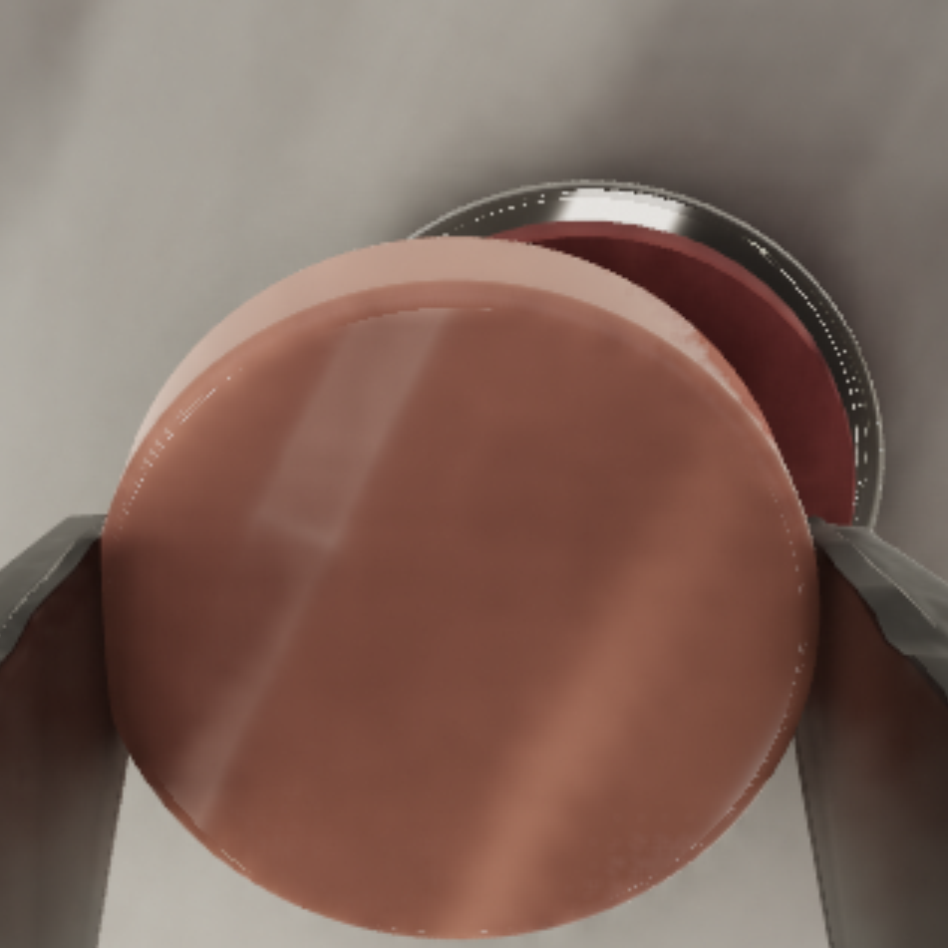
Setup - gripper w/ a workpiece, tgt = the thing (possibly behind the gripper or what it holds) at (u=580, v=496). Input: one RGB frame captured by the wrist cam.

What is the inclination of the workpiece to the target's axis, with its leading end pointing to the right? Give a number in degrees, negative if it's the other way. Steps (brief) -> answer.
Leading end at x=450, y=567
10 mm back along its center line: x=450, y=620
If it were straight, that would be at x=441, y=620
The difference has a component of 9.1 px to the right
At about 12.96 px/mm, that's 9.1 / 12.96 = 0.7 mm
Its rear end leans asin(0.7 / 10) = 4° that way, so its leading end points to the left
=> -4

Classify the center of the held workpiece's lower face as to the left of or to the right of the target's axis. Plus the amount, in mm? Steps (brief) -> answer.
Leading end at x=450, y=567, target at x=580, y=496
Gap along the axis ≈ 17.4 mm
Pushed straight on, it lands at x=462, y=489
Its miss has a component of 117.5 px to the left
Scale that way ≈ 11.09 px/mm
Offset = 117.5 / 11.09 = 10.6 mm
=> Left, 10.6 mm
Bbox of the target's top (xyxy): [313, 234, 854, 731]
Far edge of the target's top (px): x=557, y=732
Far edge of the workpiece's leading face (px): x=430, y=858
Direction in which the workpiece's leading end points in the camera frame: [0.07, -0.36, 0.93]
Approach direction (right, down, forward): [0.14, -0.37, 0.92]
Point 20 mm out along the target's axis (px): x=579, y=590
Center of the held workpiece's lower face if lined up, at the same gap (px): x=579, y=576
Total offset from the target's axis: 10.6 mm
